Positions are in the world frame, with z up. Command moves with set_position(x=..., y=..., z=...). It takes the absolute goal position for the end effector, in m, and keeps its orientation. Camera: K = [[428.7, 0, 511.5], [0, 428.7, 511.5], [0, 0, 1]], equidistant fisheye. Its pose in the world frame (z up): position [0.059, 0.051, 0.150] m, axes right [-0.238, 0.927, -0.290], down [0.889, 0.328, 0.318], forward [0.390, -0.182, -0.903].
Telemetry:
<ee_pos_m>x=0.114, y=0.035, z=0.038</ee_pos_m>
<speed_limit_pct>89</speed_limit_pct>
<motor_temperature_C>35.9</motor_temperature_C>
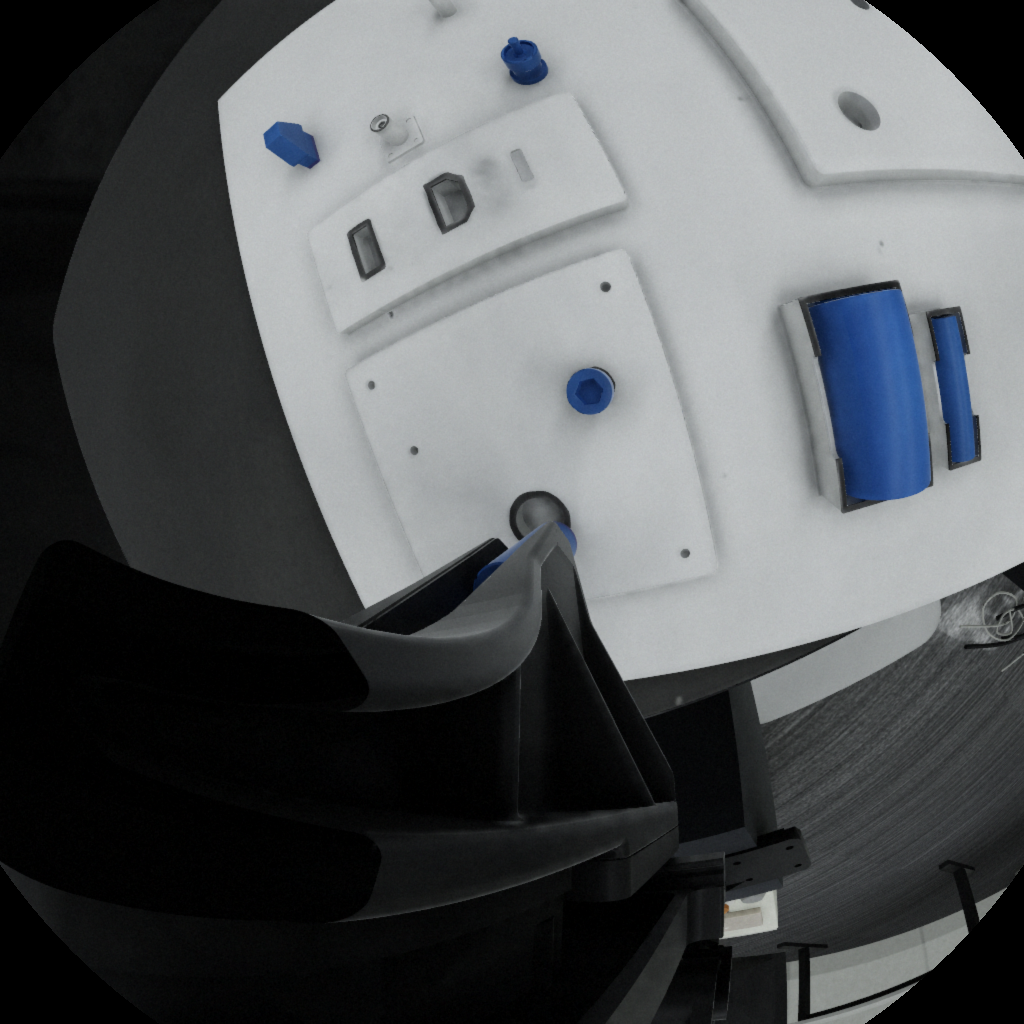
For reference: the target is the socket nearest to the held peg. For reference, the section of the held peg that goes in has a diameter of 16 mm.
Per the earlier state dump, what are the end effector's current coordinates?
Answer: x=0.114, y=0.035, z=0.038
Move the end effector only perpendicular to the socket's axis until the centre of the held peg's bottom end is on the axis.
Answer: set_position(x=0.109, y=0.028, z=0.038)
